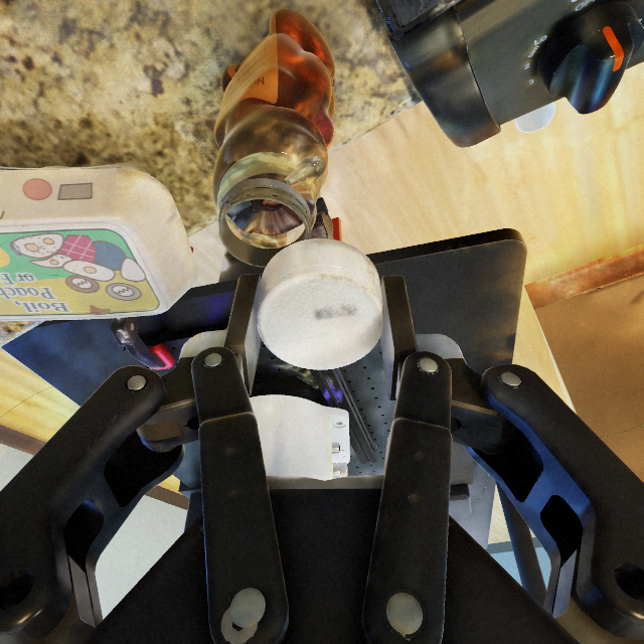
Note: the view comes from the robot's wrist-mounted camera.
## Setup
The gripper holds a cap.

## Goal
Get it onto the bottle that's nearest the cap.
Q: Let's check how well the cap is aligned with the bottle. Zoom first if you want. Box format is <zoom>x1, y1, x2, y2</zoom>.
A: <zoom>150, 160, 440, 450</zoom>
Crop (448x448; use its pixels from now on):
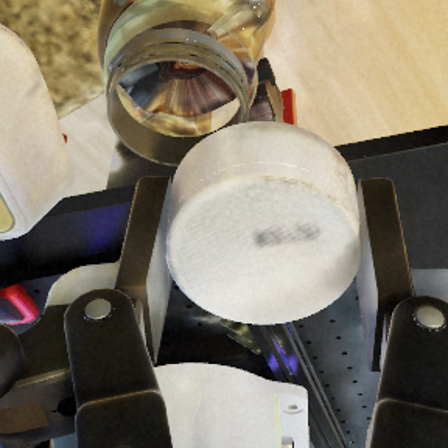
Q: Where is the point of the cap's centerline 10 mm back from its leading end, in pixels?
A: (263, 230)
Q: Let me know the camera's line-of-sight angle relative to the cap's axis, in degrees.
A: 36
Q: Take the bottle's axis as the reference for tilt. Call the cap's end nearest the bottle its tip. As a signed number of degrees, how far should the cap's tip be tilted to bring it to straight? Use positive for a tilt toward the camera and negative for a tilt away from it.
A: +10°
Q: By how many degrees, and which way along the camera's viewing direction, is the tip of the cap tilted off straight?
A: 10° away from the camera
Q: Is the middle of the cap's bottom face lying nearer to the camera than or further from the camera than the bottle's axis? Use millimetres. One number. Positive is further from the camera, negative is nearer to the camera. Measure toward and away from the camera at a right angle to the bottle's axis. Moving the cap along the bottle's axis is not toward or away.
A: 2
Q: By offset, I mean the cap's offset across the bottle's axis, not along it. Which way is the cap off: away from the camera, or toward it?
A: away
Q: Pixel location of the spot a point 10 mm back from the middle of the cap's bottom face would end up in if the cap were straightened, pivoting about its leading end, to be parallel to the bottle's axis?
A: (263, 236)
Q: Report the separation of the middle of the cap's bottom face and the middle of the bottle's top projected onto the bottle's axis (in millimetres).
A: 25
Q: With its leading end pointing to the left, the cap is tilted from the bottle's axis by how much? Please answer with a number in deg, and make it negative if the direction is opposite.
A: -1
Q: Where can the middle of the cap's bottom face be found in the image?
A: (263, 201)
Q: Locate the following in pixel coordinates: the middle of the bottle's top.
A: (176, 116)
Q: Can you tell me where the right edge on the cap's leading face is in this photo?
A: (354, 208)
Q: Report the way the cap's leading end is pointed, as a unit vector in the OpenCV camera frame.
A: [-0.01, -0.64, 0.77]
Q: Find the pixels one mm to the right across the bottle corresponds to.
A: 4.2
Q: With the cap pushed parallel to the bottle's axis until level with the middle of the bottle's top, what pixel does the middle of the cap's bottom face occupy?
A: (262, 128)
